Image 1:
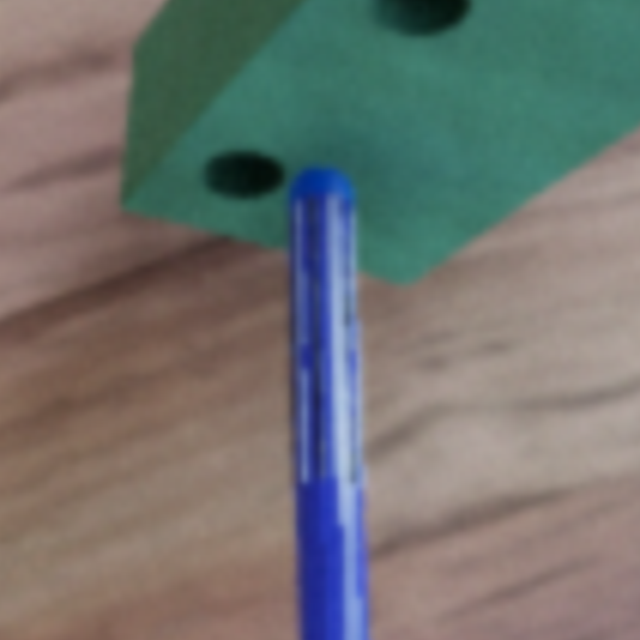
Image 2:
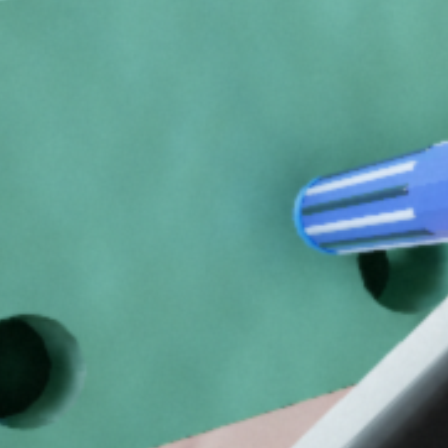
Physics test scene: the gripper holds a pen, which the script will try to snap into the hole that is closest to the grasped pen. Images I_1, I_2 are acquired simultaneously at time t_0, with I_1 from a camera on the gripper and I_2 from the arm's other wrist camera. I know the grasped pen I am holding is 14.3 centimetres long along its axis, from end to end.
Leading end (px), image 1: (319, 179)
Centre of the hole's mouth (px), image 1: (242, 176)
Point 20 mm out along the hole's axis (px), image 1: (237, 334)
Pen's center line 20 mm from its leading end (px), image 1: (323, 338)
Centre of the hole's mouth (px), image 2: (409, 260)
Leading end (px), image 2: (328, 215)
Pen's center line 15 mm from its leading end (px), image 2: (372, 206)
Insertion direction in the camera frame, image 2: [-0.40, 0.05, 0.92]
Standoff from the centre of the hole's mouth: 2.6 mm
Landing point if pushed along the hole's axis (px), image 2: (320, 216)
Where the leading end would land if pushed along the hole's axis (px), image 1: (319, 160)
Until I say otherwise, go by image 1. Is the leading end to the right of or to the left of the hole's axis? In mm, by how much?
8.2 mm right
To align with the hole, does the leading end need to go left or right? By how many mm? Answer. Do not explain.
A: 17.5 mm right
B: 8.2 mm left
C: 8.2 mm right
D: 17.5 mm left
B
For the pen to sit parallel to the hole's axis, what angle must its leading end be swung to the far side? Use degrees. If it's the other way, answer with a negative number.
-2.2
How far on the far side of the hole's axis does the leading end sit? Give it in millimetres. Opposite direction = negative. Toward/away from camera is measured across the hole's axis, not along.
-3.1
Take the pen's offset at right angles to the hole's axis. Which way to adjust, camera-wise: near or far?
Far.
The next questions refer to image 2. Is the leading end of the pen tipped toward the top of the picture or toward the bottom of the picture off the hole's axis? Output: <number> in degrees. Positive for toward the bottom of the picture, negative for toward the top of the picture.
-0.1
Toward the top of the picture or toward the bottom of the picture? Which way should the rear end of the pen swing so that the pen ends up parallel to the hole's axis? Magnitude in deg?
0.1° up
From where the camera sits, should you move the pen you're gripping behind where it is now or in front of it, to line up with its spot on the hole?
Behind
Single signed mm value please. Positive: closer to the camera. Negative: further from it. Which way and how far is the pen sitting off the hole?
7.3
